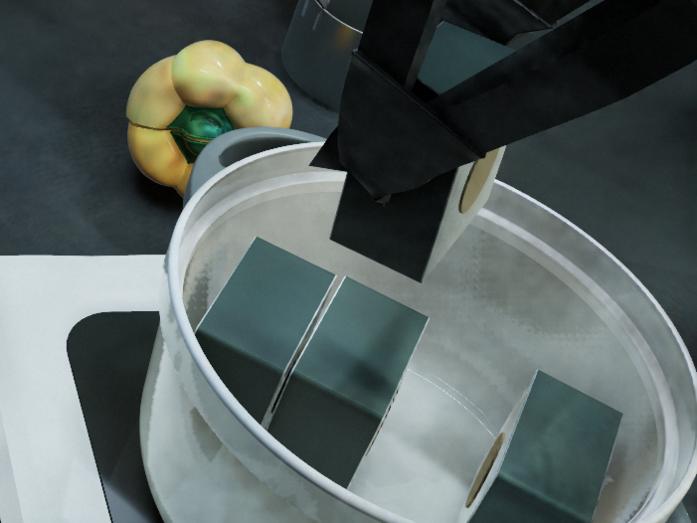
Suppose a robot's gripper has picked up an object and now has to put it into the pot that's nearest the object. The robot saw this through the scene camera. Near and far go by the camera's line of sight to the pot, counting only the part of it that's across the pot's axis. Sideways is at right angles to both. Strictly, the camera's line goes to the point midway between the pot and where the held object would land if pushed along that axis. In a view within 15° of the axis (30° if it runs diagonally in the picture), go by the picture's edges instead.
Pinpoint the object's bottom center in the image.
(410, 220)
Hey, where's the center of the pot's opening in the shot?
(438, 319)
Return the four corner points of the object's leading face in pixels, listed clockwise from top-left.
(401, 162), (487, 201), (420, 285), (327, 241)
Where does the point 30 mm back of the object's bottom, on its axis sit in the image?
(448, 97)
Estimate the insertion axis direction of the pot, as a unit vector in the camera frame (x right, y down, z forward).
[-0.24, 0.77, 0.59]
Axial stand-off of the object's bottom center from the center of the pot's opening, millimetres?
19 mm
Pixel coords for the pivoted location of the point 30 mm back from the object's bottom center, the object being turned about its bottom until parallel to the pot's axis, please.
(462, 105)
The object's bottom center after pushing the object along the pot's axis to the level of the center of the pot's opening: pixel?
(381, 285)
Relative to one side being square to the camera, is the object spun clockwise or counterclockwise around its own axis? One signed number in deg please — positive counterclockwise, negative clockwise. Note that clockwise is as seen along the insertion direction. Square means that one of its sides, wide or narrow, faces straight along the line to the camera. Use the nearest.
-14
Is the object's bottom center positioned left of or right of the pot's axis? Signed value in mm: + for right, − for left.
-14
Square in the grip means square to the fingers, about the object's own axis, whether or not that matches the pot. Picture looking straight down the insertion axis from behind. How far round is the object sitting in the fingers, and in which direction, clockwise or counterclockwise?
4° clockwise
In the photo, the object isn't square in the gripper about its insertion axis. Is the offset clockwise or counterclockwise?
Clockwise
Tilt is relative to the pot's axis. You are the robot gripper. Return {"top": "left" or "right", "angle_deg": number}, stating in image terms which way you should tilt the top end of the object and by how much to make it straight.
{"top": "right", "angle_deg": 6}
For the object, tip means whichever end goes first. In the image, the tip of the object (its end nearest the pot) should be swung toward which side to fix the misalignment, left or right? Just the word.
left
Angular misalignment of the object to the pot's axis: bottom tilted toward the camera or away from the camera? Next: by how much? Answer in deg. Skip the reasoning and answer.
Toward, 1°
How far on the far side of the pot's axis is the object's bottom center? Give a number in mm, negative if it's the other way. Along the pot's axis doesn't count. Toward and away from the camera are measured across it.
2
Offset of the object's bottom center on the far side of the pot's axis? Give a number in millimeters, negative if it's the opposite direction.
2
